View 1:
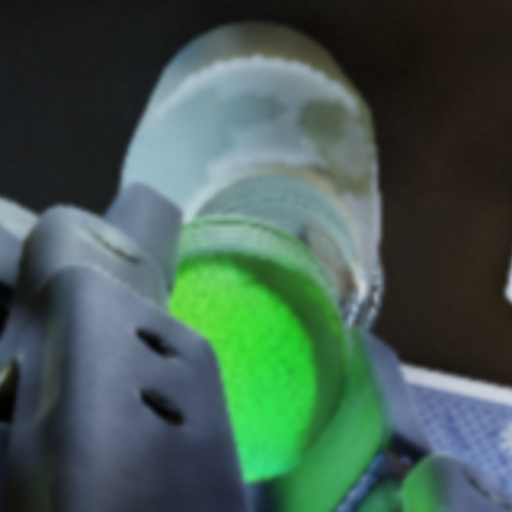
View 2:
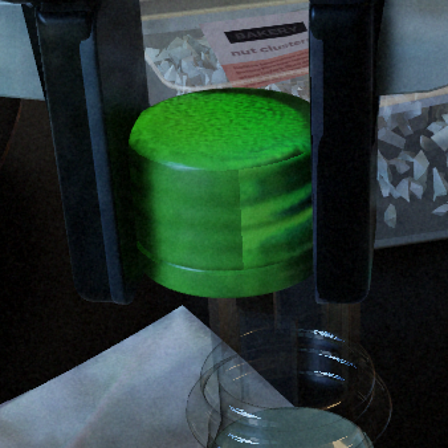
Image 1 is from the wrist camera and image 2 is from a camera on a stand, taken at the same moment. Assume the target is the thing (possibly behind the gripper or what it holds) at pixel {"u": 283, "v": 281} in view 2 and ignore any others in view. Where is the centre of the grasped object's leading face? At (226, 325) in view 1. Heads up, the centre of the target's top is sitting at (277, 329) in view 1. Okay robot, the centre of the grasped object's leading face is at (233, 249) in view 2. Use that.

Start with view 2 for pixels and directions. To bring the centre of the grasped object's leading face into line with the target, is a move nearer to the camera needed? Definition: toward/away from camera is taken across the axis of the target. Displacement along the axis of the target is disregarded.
no
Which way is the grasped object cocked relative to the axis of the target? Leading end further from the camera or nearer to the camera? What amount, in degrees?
0.8° nearer
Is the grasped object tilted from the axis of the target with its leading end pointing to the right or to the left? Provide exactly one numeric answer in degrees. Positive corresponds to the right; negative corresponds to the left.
-0.4
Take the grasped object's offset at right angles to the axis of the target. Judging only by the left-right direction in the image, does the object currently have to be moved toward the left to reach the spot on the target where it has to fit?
No
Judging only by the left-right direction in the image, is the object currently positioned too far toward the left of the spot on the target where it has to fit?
Yes
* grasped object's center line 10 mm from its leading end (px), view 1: (227, 352)
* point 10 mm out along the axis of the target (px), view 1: (281, 355)
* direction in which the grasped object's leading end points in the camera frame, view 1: [-0.13, -0.17, 0.98]
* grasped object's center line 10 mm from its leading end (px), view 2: (230, 179)
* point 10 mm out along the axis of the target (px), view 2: (281, 214)
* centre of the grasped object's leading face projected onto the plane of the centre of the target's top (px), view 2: (236, 286)
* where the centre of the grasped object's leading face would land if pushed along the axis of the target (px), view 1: (226, 311)
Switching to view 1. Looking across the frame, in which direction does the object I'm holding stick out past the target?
To the left.
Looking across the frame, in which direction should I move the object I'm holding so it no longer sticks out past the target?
To the right.
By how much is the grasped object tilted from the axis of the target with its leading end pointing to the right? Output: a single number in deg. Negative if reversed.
-0.7
